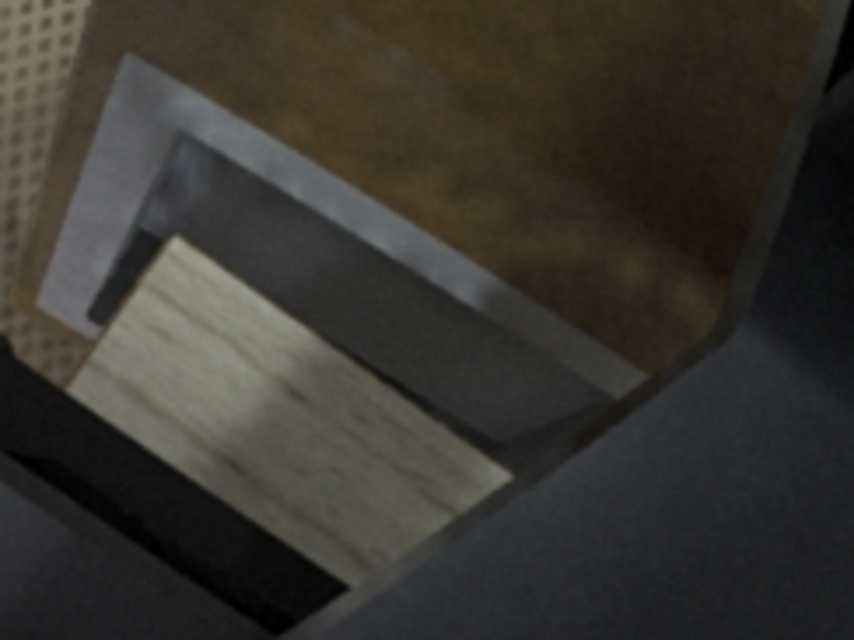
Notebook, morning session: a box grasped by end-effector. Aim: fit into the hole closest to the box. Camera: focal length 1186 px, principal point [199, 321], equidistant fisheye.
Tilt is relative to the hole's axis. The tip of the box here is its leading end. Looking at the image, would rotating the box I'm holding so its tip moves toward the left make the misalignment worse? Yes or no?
No
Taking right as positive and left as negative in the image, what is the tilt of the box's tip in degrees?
5.1°
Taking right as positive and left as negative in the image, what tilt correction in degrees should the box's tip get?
-5.1°
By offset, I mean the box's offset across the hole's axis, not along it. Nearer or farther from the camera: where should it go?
nearer
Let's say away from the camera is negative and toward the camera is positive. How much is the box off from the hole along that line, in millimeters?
-4 mm
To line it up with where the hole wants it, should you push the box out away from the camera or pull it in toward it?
Pull in
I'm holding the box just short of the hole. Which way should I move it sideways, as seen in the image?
Left.
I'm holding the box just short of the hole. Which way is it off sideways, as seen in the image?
Right.
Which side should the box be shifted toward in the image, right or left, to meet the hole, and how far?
Left, 4 mm
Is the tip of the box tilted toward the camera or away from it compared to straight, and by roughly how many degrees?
Toward the camera, 2.1°
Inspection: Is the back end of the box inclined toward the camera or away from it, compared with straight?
The back end is inclined 2.1° away from the camera.
